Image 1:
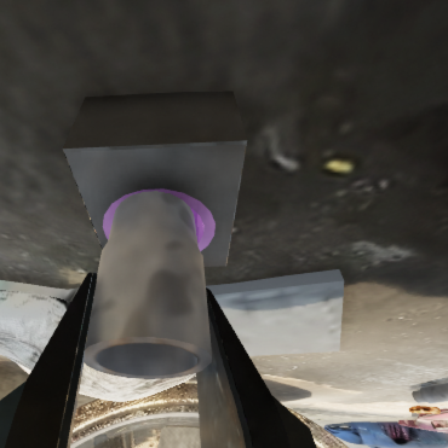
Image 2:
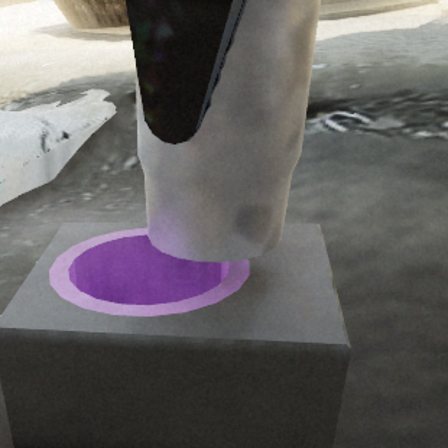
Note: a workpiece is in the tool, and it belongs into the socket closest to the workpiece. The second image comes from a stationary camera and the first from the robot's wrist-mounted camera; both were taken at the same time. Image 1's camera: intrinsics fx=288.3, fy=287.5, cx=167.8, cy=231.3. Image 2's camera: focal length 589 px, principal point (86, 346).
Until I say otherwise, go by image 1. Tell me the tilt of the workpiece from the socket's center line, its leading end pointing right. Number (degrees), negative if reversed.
-1

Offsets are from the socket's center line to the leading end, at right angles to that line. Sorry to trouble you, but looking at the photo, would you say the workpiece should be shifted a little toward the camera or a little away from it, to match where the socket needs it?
away

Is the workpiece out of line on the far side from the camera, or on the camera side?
On the camera side, 12 mm.
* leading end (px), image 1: (154, 221)
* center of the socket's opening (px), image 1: (159, 231)
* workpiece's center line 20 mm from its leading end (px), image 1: (151, 278)
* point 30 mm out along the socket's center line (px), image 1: (155, 312)
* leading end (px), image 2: (213, 233)
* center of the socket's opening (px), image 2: (147, 265)
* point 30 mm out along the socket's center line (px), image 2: (142, 103)
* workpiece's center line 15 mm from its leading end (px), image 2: (217, 151)
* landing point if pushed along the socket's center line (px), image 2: (212, 267)
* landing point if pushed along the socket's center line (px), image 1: (155, 205)
